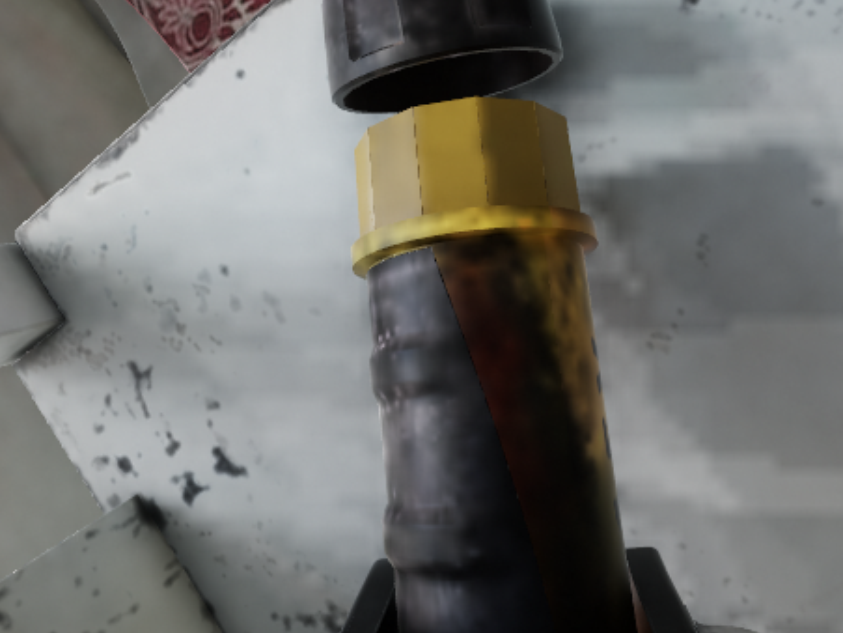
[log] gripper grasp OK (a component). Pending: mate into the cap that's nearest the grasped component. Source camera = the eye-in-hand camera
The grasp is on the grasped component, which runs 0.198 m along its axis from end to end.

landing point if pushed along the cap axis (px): (449, 78)

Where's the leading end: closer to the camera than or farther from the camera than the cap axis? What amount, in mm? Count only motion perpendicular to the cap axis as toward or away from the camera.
5.5 mm closer
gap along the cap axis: 14.4 mm
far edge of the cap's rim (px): (451, 103)

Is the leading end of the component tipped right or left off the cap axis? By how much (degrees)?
5° right

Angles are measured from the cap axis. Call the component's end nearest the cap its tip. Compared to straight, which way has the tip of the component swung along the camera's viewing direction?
Away from the camera
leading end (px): (462, 143)
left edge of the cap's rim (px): (344, 105)
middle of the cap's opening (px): (447, 84)
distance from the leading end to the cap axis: 5.6 mm
